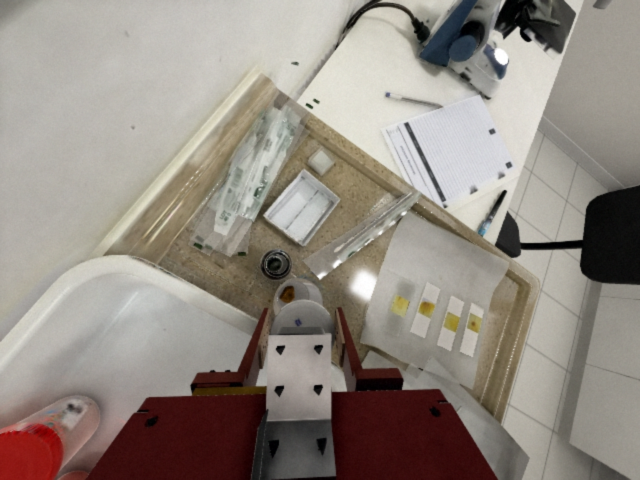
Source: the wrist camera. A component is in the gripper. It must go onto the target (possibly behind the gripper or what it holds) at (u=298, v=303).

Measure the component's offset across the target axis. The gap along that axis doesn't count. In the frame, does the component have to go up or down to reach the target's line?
It has to go up in the frame.
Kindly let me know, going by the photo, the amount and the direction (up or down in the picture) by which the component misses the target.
Down, 18.6 mm
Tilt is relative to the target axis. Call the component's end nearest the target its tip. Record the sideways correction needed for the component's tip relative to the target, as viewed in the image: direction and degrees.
Left, 9.9°
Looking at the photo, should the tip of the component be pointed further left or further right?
It should be pointed further left.
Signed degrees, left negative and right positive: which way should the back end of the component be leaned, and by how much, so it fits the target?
+9.9°
